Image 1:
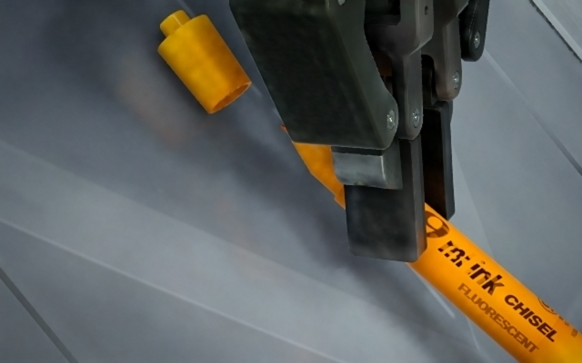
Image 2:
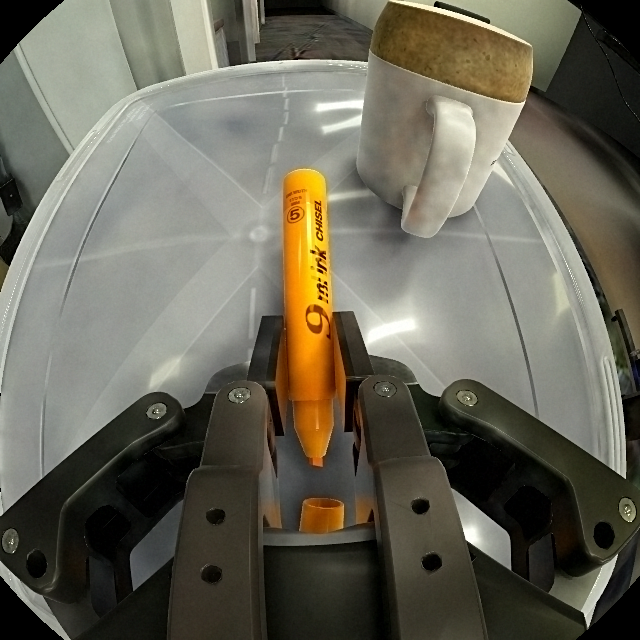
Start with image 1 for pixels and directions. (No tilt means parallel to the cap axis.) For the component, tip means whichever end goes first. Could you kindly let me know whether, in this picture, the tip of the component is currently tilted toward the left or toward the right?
The tip is tilted toward the left.
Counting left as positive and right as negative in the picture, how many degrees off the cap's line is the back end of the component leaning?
-12°
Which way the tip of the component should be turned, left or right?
It should be turned to the right.
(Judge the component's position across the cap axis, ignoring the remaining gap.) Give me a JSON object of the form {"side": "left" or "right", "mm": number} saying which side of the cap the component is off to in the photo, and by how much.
{"side": "right", "mm": 8.7}
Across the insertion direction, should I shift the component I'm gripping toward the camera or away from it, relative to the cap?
I should shift it away from the camera.
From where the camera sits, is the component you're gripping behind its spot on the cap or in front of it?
In front
